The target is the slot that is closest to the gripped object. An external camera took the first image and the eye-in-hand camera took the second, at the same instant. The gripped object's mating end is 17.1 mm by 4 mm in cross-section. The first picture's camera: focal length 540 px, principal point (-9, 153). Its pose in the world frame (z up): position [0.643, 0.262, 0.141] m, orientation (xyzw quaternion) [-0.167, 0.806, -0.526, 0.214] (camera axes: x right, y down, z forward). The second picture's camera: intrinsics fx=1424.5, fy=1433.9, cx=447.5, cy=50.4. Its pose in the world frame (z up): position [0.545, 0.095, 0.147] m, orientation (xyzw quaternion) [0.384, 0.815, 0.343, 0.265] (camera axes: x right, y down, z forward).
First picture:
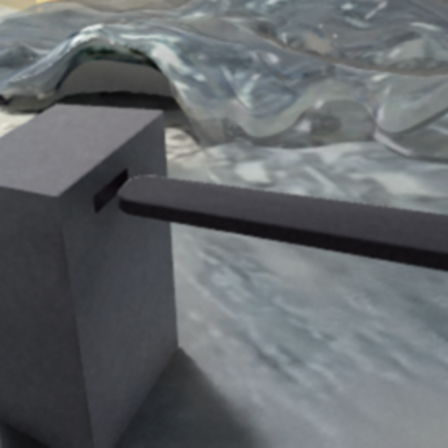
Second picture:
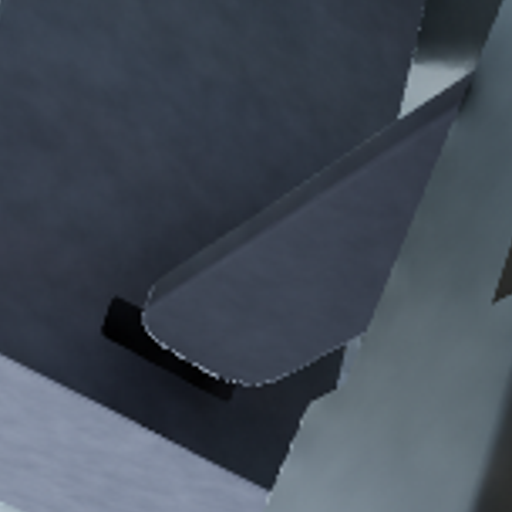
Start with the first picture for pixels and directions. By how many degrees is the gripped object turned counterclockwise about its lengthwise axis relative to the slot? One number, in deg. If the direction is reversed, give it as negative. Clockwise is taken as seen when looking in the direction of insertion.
-4
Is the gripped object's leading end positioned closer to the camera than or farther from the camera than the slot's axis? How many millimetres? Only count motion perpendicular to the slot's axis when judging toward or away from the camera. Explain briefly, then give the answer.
The first picture: leading end at (123, 191), slot at (111, 189)
The second picture: leading end at (190, 346), slot at (172, 350)
Let g be the gap along the axis, d the offset away from the first picture's camera, and s the offset downward in the first picture
s ≈ -0.2 mm
In the first picture it looks 2.8 mm out along the axis: 0.89 g + 0.46 d = 2.8
In the second picture it looks 0.3 mm across the axis (down is positive): -0.96 d - 0.28 s = 0.3
Solving: g = 3.3 mm, d = -0.3 mm
=> closer, 0.3 mm
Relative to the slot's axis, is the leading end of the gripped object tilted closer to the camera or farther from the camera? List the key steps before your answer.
If it were straight, the gripped object would be seen about 64° from end-on
It's seen about 69° from end-on
Its back end leans 69 - 64 = 5° farther from the camera, so its leading end points closer to the camera
=> closer
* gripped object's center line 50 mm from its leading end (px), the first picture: (362, 228)
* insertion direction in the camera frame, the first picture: [-0.76, -0.11, 0.65]
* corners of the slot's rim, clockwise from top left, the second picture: (113, 293), (240, 364), (229, 404), (99, 334)
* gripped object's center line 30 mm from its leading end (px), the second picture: (351, 252)
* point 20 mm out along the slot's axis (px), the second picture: (284, 305)
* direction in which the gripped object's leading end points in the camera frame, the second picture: [-0.64, 0.43, 0.64]
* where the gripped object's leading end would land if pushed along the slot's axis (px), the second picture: (173, 353)
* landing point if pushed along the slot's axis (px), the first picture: (111, 189)
